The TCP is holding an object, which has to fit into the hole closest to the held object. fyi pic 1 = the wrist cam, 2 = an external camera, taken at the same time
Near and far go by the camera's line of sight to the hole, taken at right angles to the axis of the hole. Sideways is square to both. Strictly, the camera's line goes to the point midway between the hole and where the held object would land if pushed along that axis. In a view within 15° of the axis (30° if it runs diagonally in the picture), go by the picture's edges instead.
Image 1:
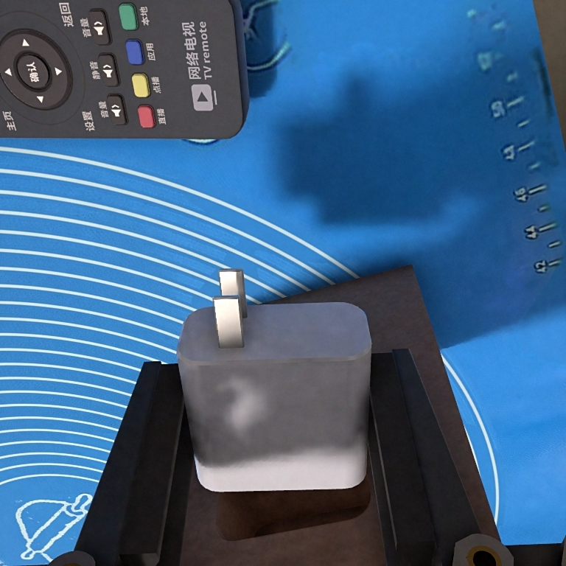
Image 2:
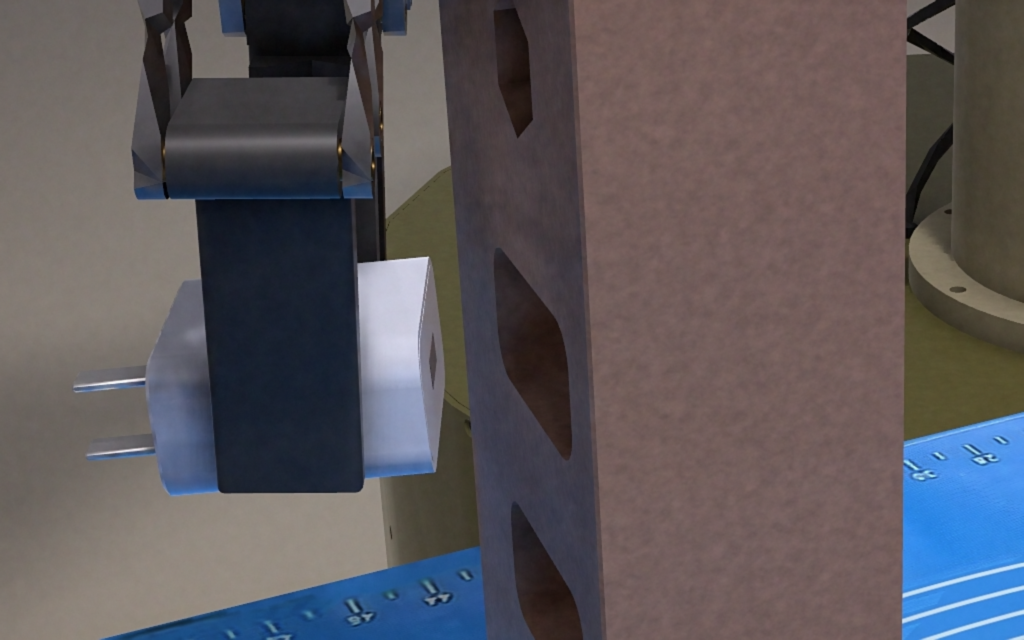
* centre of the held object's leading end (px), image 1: [282, 455]
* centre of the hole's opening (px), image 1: [291, 492]
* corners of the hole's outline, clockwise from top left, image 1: [221, 473], [364, 444], [373, 515], [213, 545]
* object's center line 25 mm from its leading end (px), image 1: [277, 390]
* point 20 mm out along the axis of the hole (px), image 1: [270, 450]
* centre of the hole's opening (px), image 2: [530, 349]
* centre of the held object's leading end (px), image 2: [433, 360]
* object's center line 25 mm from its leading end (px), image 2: [290, 373]
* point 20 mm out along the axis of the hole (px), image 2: [418, 368]
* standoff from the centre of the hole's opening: 1.68 cm
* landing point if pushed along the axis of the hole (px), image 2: [527, 345]
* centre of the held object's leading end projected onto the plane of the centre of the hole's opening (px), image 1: [299, 490]

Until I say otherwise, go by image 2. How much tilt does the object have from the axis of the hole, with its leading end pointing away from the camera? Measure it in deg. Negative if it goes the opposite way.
-15.2

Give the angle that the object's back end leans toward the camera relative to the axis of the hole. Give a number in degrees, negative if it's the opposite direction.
-15.2

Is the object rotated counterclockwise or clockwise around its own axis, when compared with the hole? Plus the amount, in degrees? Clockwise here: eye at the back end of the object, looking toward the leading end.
counterclockwise, 0.7°

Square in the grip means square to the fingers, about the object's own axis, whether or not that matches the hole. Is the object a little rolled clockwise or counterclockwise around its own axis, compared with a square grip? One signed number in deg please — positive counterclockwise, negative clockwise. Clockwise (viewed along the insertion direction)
-0.7

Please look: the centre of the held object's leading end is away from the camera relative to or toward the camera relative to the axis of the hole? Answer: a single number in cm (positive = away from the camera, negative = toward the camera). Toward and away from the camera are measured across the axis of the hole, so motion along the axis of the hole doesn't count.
+0.24

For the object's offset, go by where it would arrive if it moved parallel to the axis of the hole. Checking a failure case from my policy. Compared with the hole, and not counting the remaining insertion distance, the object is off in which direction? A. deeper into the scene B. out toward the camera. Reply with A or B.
A

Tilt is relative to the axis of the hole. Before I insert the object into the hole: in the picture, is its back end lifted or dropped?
Lifted

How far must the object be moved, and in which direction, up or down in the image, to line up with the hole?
0.9 mm down

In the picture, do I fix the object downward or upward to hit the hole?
Fix it downward in the picture.
